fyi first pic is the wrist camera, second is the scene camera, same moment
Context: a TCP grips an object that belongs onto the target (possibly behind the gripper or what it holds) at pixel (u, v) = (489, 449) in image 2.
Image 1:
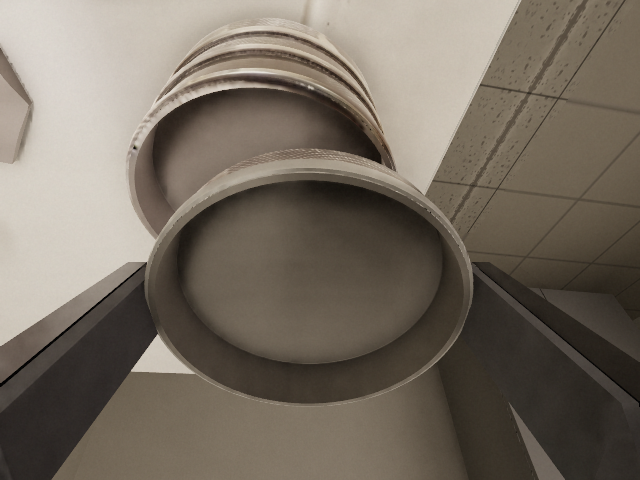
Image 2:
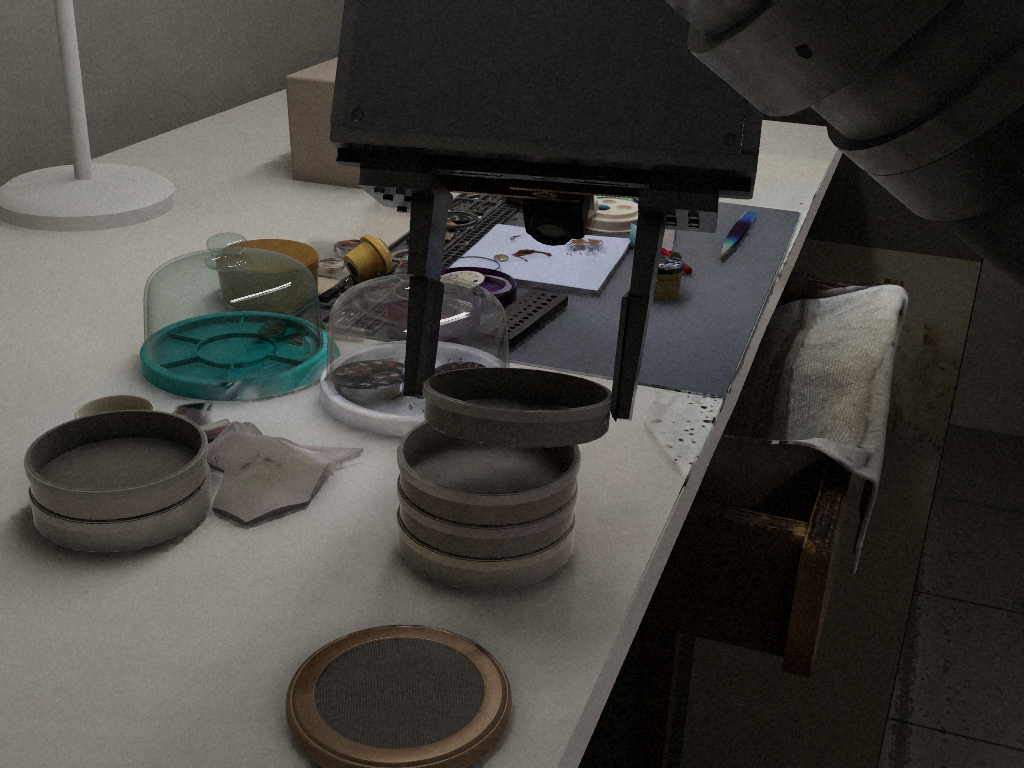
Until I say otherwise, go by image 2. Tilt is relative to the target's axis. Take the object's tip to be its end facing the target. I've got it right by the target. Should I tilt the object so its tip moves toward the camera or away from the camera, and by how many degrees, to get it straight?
Tip away from the camera, 12.3°
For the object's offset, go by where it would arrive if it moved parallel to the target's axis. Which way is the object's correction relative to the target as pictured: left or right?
Left
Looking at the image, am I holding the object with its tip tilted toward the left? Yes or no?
Yes
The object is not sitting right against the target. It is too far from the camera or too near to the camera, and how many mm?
Too near to the camera, by 10 mm.
